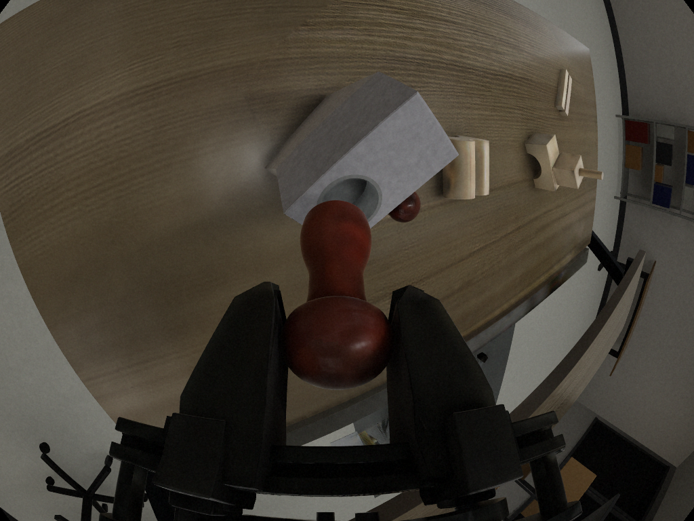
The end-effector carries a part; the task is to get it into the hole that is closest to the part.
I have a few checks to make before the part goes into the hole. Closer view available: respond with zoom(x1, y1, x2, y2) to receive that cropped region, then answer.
zoom(150, 80, 490, 420)
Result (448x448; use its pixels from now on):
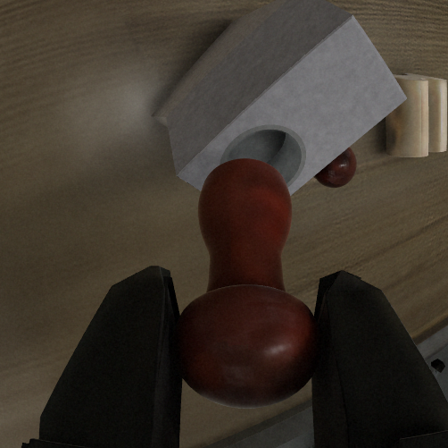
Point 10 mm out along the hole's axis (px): (272, 182)
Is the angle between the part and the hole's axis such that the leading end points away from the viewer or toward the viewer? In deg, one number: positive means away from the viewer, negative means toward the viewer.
+7
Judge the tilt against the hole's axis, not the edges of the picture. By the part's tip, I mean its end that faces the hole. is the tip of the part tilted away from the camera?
yes
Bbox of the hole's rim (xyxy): [224, 129, 301, 195]
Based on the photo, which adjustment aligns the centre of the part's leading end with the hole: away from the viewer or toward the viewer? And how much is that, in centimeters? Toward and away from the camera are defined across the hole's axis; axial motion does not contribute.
Away, 0.87 cm
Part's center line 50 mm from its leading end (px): (247, 361)
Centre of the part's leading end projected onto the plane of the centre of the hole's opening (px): (230, 155)
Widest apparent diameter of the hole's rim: 80 px
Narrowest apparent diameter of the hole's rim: 61 px
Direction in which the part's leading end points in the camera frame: [-0.03, -0.69, 0.72]
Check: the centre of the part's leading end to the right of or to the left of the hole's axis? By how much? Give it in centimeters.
Left, 0.86 cm
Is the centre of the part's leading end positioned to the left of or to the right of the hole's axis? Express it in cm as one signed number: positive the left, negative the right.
+0.86
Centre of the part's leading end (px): (244, 193)
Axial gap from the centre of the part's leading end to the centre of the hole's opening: 1.90 cm
